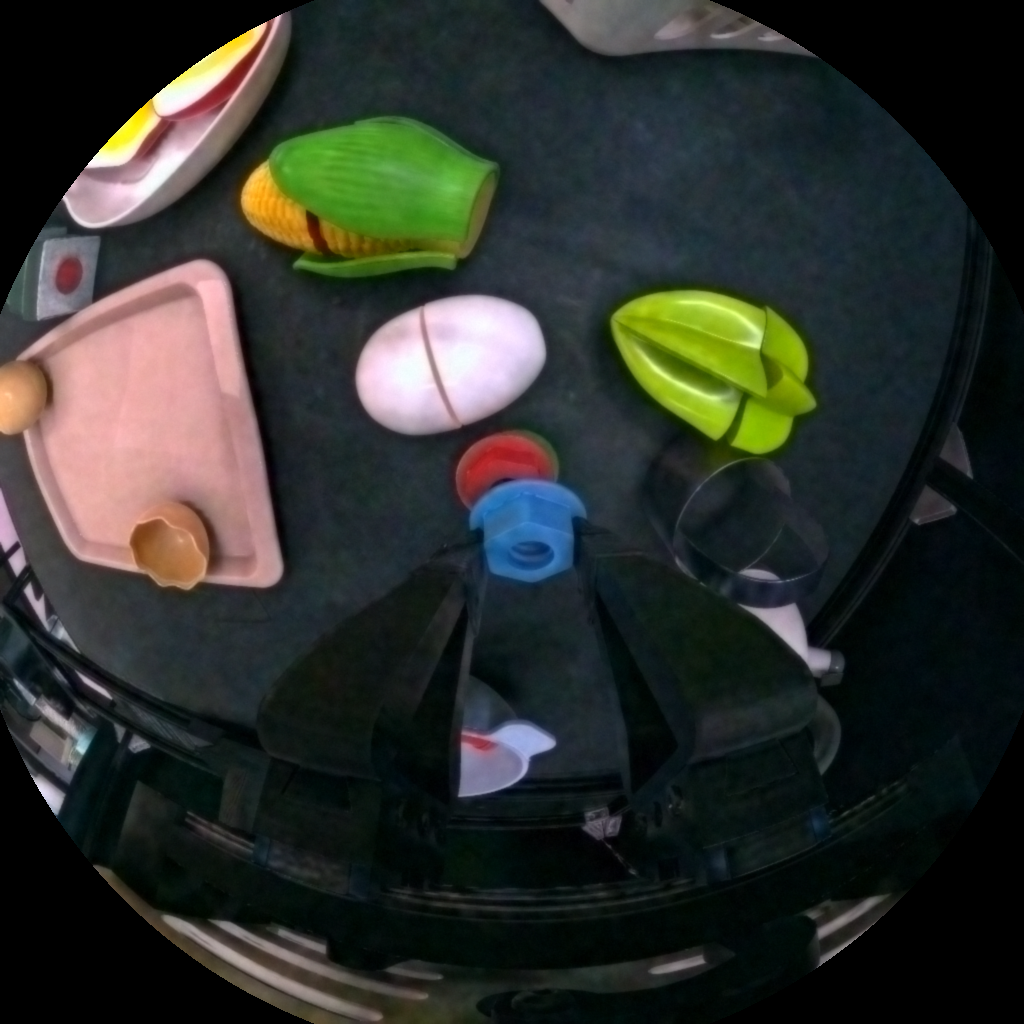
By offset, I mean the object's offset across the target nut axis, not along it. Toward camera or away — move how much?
2.2 mm toward the camera.
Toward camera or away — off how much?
2.2 mm away from the camera.
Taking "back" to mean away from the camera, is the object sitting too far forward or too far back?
too far back
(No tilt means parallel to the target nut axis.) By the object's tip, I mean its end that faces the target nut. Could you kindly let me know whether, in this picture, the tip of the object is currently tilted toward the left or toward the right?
The tip is tilted toward the right.
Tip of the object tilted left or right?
Right
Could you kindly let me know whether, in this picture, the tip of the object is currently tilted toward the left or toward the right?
The tip is tilted toward the right.
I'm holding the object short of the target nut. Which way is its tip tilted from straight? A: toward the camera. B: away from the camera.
A
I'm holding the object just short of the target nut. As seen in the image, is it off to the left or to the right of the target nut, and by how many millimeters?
To the right, 4.9 mm
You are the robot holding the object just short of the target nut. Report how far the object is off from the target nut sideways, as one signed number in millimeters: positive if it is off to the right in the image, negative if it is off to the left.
+4.9 mm
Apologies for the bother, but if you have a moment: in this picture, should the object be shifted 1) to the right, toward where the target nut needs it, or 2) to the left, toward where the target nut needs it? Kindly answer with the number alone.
2
